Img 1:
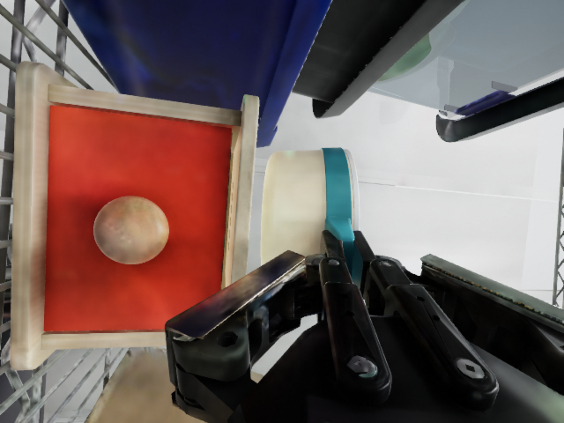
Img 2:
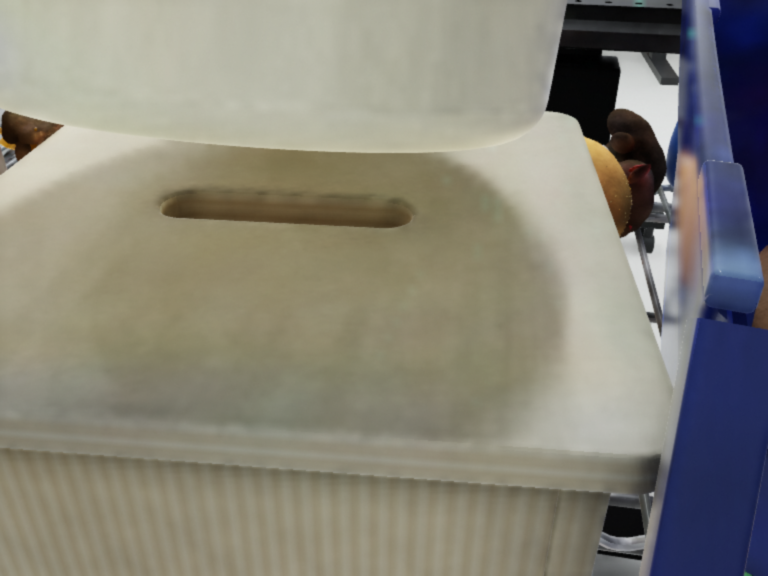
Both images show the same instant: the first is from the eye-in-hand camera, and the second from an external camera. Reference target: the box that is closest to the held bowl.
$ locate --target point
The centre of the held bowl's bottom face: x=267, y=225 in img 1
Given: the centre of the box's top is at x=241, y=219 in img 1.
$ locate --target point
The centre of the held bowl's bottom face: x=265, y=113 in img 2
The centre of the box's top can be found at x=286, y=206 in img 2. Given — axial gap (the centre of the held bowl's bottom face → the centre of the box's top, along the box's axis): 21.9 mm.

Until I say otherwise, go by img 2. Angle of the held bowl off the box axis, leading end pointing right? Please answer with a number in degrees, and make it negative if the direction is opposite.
-7
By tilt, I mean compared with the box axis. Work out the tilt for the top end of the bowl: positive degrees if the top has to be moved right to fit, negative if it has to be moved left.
-7°
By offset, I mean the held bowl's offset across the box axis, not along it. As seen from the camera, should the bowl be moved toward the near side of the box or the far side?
near
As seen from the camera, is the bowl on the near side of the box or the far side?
far
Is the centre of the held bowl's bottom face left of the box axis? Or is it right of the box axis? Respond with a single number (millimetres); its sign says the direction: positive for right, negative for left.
-3.1
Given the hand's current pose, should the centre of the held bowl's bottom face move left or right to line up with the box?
Right
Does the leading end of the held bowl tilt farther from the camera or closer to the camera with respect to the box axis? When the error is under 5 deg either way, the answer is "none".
Closer
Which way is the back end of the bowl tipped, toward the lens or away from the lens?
Away from the lens
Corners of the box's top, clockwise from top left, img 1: x=261, y=91, x=239, y=368, x=231, y=281, x=242, y=139
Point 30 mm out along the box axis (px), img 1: x=277, y=221
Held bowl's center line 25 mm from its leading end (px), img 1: x=298, y=226
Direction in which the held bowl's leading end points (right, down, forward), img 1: [-1.00, -0.03, 0.04]
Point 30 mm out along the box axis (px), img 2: x=277, y=78
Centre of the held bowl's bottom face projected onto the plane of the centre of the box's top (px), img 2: x=273, y=204
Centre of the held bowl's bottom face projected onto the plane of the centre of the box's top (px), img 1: x=241, y=223
